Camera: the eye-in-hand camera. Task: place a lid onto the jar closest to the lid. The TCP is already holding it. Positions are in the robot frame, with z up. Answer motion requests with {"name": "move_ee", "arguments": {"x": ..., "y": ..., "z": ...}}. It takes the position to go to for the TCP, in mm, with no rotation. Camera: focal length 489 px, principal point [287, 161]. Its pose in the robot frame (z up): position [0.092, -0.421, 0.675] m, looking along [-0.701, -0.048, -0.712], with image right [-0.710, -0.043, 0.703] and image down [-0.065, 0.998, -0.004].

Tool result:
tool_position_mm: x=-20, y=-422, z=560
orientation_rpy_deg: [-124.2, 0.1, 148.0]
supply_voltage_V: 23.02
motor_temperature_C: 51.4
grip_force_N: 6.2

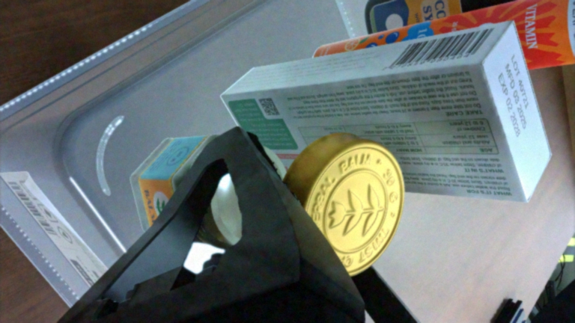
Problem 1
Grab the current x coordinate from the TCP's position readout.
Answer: -20 mm
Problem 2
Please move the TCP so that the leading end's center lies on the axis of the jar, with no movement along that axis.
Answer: {"name": "move_ee", "arguments": {"x": -21, "y": -422, "z": 560}}
